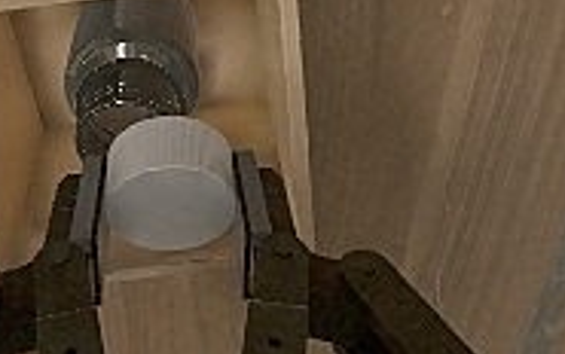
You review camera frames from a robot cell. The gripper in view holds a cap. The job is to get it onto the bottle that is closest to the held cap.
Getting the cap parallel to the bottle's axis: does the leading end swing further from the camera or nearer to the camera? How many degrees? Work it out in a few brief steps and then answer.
Leading end at (170, 159)
10 mm back along its center line: (170, 187)
If it were straight, that would be at (170, 183)
The difference has a component of 3.6 px further from the camera
At about 2.66 px/mm, that's 3.6 / 2.66 = 1.4 mm
Its rear end leans asin(1.4 / 10) = 8° that way, so its leading end points nearer to the camera
Final answer: further, 8 degrees
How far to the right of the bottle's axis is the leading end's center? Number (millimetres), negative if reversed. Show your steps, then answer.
Leading end at (170, 159), bottle at (128, 144)
Gap along the axis ≈ 7.3 mm
Pushed straight on, it lands at (169, 143)
Its miss has a component of 41.6 px to the right
Scale that way ≈ 3.3 px/mm
Offset = 41.6 / 3.3 = 12.6 mm
Final answer: 12.6
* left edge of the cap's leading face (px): (107, 159)
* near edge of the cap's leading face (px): (172, 115)
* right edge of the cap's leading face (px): (231, 160)
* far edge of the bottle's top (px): (127, 184)
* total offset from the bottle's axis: 12.6 mm
